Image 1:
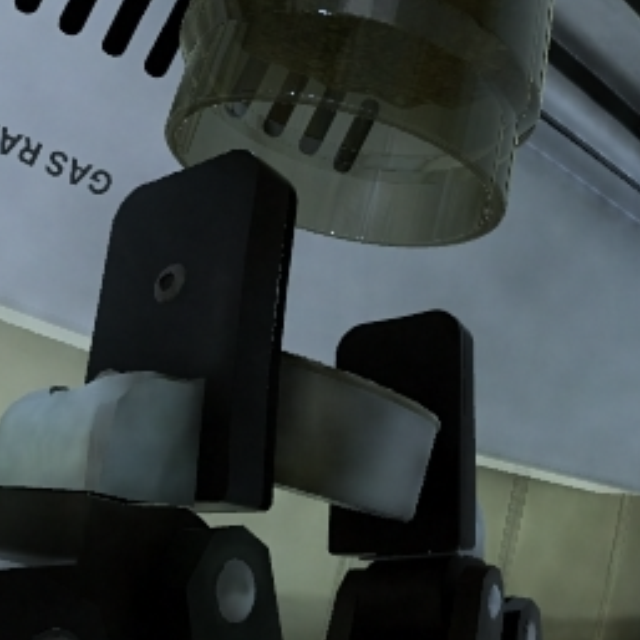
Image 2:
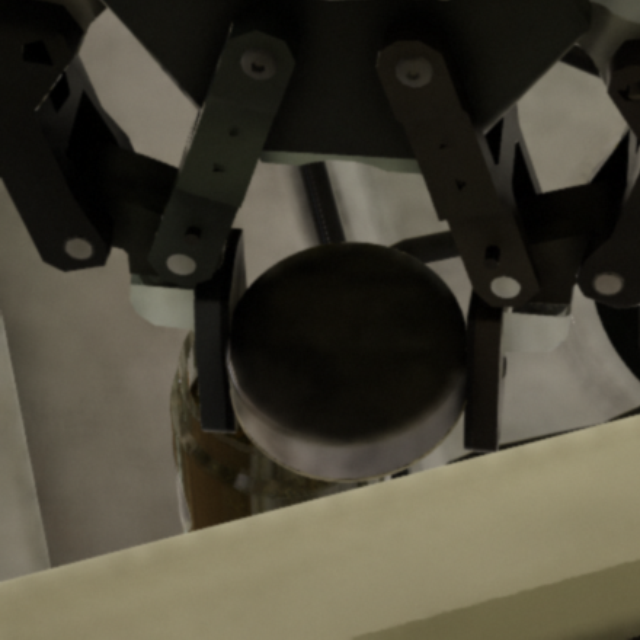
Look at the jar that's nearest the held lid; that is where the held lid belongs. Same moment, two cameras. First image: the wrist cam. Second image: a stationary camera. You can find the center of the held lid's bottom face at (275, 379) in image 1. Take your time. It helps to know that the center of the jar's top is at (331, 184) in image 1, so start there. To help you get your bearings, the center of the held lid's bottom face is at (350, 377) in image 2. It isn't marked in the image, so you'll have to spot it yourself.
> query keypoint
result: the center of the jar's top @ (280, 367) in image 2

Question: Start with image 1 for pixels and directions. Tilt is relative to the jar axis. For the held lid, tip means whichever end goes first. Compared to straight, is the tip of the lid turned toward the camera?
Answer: No
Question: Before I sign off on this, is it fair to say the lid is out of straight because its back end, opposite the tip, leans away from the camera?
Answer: No
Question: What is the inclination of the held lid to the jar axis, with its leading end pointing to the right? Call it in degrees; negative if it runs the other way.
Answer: 3
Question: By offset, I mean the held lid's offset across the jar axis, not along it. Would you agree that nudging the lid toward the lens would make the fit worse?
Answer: No
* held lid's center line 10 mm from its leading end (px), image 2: (346, 350)
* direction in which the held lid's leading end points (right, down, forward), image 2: [0.01, 0.56, 0.83]
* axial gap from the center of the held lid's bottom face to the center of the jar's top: 21.1 mm
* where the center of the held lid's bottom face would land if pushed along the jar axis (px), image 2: (351, 432)
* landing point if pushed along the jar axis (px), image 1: (313, 234)
